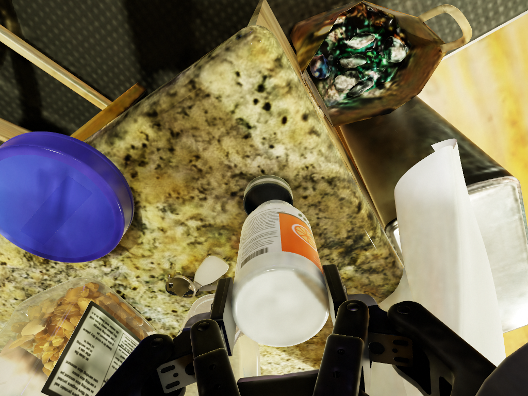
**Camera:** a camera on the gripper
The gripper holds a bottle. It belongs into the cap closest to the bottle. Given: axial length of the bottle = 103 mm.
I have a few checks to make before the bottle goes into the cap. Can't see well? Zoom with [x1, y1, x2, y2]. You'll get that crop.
[160, 96, 460, 396]
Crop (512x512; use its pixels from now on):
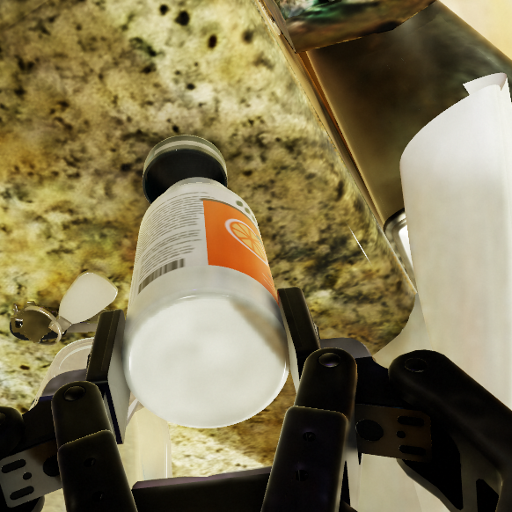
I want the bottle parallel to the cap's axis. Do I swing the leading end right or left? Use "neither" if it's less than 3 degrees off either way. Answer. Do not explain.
neither
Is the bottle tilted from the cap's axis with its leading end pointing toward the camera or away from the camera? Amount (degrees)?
12 degrees away
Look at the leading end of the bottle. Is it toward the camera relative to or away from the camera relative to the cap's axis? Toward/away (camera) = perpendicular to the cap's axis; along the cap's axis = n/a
Away
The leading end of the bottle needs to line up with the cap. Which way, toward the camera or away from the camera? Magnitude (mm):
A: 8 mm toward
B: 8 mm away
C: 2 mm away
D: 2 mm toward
A
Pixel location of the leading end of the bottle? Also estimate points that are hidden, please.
x=197, y=214
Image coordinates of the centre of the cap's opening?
x=184, y=185
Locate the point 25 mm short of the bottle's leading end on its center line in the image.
x=199, y=240
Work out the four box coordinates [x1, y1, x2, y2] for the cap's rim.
[145, 151, 224, 217]
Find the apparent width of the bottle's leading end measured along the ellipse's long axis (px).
81
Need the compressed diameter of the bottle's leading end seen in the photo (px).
73
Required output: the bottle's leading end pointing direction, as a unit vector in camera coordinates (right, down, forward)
[0.01, -0.36, 0.93]
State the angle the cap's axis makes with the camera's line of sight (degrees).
34
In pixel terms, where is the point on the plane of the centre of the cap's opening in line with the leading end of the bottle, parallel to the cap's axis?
x=197, y=199
